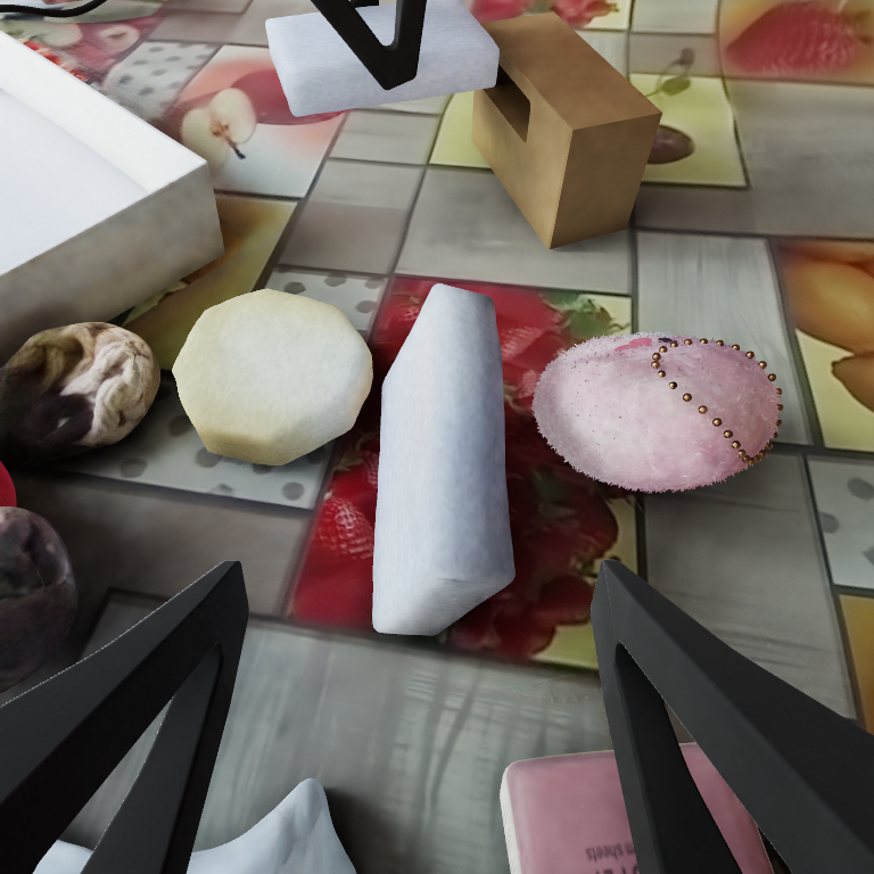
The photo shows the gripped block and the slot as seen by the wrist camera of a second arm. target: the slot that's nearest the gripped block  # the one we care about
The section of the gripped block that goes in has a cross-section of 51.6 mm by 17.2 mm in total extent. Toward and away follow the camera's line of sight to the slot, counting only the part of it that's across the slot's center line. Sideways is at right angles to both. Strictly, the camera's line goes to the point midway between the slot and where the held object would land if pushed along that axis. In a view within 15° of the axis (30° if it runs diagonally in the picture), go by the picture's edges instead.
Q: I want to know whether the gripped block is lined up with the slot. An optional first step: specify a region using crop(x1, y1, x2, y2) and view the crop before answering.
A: crop(200, 0, 650, 450)
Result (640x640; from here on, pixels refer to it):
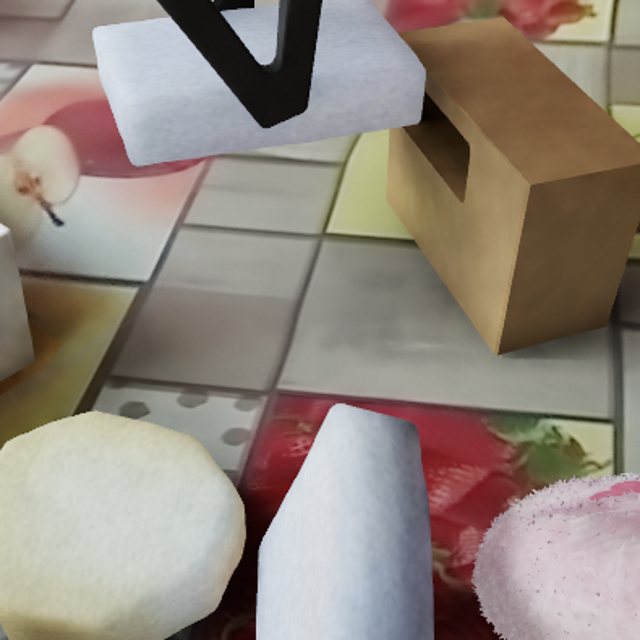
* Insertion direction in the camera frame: [0.94, -0.27, 0.19]
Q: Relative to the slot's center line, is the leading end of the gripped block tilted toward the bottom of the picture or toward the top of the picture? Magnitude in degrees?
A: 1.2° down
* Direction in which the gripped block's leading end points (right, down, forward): [0.94, -0.26, 0.20]
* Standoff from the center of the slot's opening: 0.63 cm
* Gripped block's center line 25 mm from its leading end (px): [319, 67]
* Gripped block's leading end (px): [395, 57]
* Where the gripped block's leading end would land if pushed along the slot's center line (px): [414, 54]
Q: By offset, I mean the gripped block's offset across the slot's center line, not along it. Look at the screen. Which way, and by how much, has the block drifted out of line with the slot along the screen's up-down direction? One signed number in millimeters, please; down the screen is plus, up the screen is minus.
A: -22.3 mm
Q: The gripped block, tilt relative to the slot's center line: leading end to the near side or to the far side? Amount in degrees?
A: 0.3° to the far side
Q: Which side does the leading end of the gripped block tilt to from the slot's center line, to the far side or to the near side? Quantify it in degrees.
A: 0.3° to the far side
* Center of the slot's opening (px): [433, 134]
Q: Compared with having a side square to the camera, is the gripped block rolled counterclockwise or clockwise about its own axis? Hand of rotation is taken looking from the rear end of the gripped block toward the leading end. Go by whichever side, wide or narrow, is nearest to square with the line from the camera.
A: Clockwise
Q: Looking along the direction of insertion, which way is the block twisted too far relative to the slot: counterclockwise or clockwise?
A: clockwise
